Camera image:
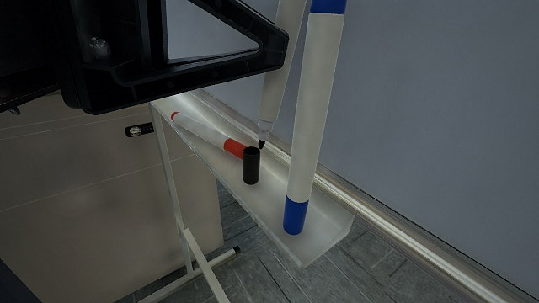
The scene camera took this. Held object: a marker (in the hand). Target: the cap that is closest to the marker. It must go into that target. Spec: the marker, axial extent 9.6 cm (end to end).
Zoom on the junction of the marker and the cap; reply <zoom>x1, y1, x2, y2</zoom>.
<zoom>210, 90, 310, 190</zoom>
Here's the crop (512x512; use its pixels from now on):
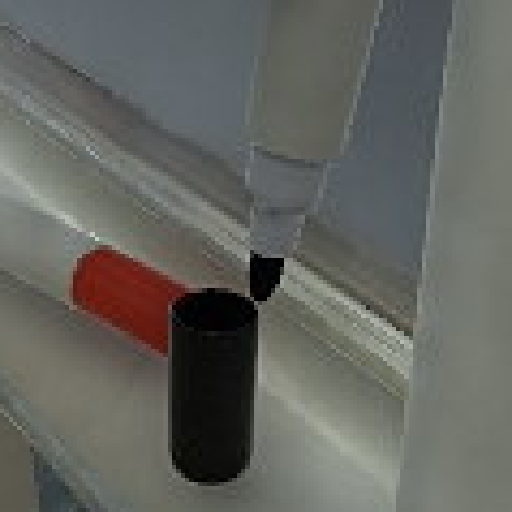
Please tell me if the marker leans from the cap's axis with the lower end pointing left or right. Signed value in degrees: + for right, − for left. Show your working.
Lower end at [258, 301]
30 mm back along its center line: [313, 48]
If it were straight, that would be at [263, 43]
The difference has a component of 50.5 px right
At about 10.03 px/mm, that's 50.5 / 10.03 = 5.0 mm
Its top leans asin(5.0 / 30) = 10° that way, so its lower end points left
So: -10
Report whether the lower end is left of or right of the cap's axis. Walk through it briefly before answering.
Lower end at [258, 301], cap at [213, 310]
Gap along the axis ≈ 3.3 mm
Pushed straight in, it lands at [257, 326]
Its miss has a component of 44.1 px right
Scale that way ≈ 8.67 px/mm
Offset = 44.1 / 8.67 = 5.1 mm
So: Right
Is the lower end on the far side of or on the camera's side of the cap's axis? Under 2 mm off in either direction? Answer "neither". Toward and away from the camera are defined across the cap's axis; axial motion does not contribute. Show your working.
Lower end at [258, 301], cap at [213, 310]
Gap along the axis ≈ 3.3 mm
Pushed straight in, it lands at [257, 326]
Its miss has a component of 15.2 px towards the camera
Scale that way ≈ 4.58 px/mm
Offset = 15.2 / 4.58 = 3.3 mm
So: Camera's side
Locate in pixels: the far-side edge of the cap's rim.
[214, 290]
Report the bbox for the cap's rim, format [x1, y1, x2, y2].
[175, 291, 252, 331]
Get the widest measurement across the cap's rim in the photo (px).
77 px
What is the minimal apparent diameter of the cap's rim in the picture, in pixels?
40 px
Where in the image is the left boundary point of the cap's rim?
[174, 310]
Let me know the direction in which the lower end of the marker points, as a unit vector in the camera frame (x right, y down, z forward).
[-0.20, 0.84, 0.51]
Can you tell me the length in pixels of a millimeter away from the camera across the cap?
4.5
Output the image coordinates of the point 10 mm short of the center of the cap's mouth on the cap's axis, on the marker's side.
[213, 234]
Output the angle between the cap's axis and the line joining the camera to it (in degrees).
58°
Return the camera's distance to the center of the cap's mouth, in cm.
13.6 cm
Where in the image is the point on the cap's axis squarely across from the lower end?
[213, 286]
